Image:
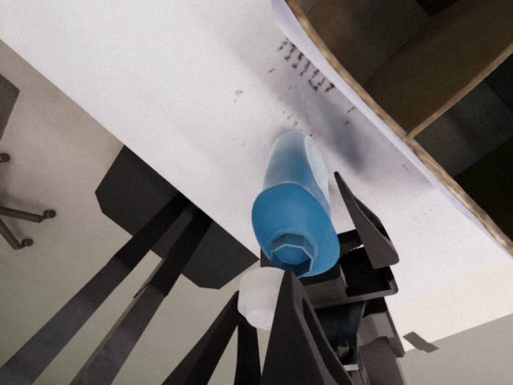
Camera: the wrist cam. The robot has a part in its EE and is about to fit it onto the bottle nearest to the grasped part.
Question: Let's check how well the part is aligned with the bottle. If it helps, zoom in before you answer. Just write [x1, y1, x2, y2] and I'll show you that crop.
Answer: [200, 200, 340, 340]
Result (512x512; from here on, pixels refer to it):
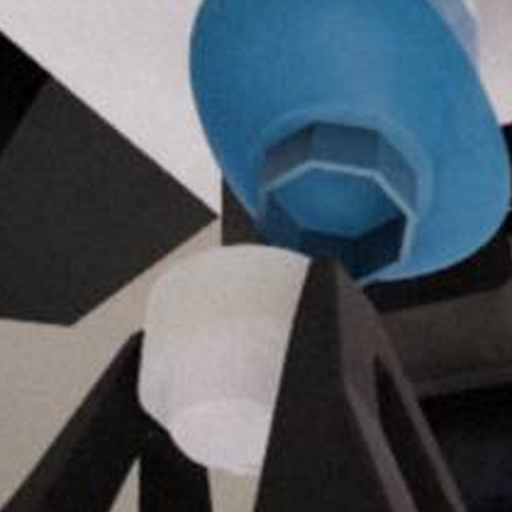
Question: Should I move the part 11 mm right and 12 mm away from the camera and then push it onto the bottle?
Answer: No. That move goes the wrong way. Tilt the part's rear end 10° left and 7° towards the camera, pivoting on its leading end. Move the part 11 mm right and 12 mm towards the camera. Then slide it straight on.
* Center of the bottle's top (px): (332, 227)
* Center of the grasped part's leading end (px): (247, 311)
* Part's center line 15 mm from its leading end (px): (250, 401)
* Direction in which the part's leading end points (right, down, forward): [0.01, -0.56, 0.83]
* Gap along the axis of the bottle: 9 mm
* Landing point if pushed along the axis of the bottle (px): (254, 271)
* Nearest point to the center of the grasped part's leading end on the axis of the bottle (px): (329, 266)
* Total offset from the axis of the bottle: 17 mm
